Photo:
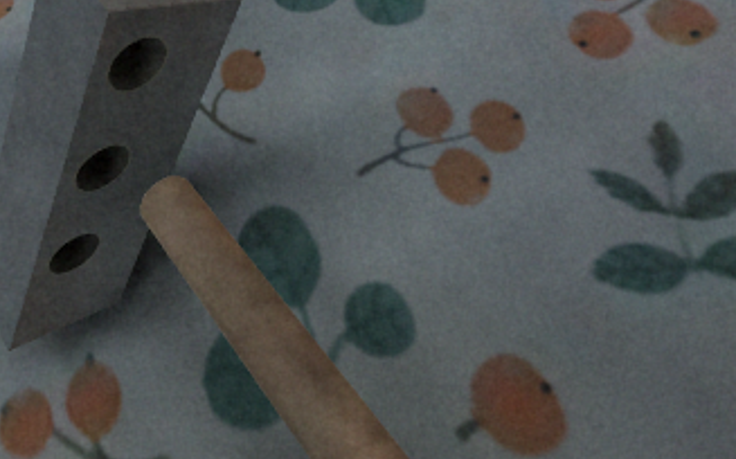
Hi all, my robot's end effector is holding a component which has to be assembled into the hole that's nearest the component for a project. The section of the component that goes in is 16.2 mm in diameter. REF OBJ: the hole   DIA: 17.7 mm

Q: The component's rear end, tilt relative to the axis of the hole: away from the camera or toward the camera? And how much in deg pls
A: 1.3 degrees toward
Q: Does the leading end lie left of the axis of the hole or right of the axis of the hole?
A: Right
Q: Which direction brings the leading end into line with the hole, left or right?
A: Left
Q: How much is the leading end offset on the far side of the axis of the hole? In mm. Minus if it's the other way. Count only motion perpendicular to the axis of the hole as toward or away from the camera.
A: 2.9
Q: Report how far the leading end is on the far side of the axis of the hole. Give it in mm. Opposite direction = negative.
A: 2.9
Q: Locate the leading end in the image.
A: x=157, y=189
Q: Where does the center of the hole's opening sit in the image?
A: x=103, y=168
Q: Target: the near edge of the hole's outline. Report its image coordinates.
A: x=93, y=155
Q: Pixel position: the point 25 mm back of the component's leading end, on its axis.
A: x=209, y=258
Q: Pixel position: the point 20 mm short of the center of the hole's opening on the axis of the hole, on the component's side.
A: x=138, y=220
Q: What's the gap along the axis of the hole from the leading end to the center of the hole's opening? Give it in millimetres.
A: 14.7 mm
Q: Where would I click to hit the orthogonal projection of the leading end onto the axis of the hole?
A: x=128, y=205
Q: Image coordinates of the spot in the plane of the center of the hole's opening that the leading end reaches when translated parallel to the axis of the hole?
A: x=131, y=153
